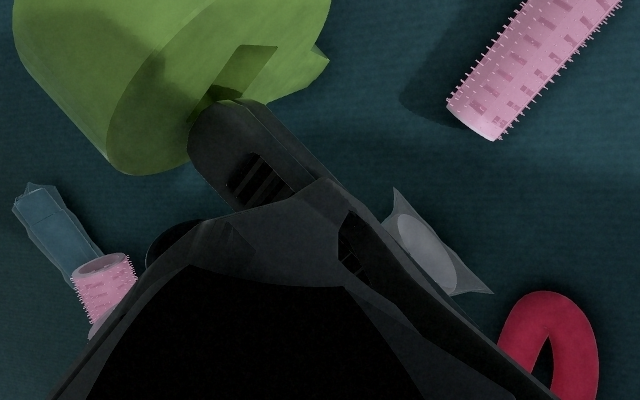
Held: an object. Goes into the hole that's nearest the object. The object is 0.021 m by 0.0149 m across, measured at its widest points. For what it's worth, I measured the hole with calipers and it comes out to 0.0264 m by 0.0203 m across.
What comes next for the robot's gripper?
Swing the object's tail end 5° to the far side, pivoting on its leading end. Turn it 3° clockwise, as seen from its tail end. Shift the object 10.0 mm right. Then guide it straight in.
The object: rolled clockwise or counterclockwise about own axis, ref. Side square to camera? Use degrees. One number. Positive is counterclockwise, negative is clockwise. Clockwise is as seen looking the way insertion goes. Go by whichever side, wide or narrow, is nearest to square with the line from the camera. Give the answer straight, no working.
+34
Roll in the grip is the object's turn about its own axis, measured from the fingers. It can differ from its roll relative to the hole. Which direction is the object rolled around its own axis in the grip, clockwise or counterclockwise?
Counterclockwise
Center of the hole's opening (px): (232, 84)
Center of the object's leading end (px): (212, 117)
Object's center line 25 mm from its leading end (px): (276, 185)
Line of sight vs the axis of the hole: 69°
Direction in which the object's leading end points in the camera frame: [-0.69, -0.72, 0.10]
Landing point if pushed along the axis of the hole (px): (204, 108)
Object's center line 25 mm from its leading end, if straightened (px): (275, 187)
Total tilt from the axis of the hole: 5°
